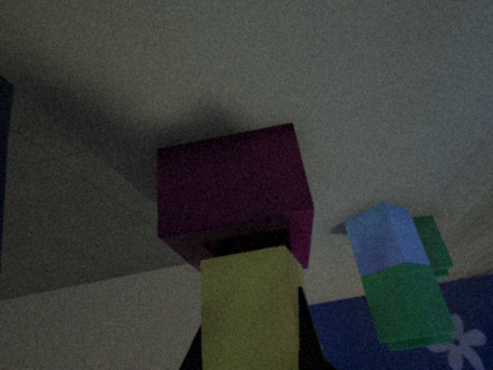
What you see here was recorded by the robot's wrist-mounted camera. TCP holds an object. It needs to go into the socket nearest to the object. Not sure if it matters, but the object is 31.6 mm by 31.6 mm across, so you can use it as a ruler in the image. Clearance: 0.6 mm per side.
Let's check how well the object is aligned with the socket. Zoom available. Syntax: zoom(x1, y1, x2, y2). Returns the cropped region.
zoom(100, 140, 330, 370)
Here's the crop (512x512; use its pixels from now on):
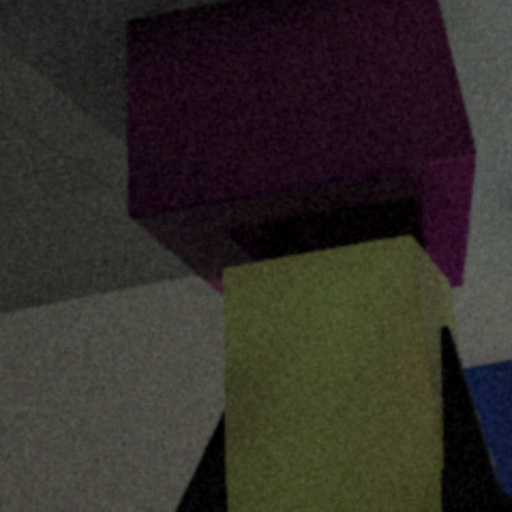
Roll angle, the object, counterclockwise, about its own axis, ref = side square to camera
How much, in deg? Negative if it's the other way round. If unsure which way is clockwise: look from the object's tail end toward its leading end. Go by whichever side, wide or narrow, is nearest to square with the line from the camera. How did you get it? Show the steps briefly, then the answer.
Across its leading end, its midline runs from [261, 288] to [432, 259]
Square to the camera, that would run from [254, 282] to [433, 266]
So it's rolled about 16° counterclockwise
Answer: +16
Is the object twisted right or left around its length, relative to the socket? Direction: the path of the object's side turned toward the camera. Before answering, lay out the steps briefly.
Across its leading end, its midline runs from [261, 288] to [432, 259]
Matched to the socket, that would run from [255, 284] to [434, 263]
So it's rolled about 11° left
Answer: Left
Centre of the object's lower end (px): [344, 274]
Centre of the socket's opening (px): [334, 240]
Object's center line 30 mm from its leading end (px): [361, 464]
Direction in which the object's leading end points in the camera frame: [-0.08, -0.88, 0.48]
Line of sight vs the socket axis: 73 degrees
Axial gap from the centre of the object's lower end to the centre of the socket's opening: 7.0 mm
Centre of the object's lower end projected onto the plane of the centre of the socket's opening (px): [338, 235]
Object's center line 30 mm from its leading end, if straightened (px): [371, 463]
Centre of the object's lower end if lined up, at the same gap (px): [340, 278]
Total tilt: 3 degrees
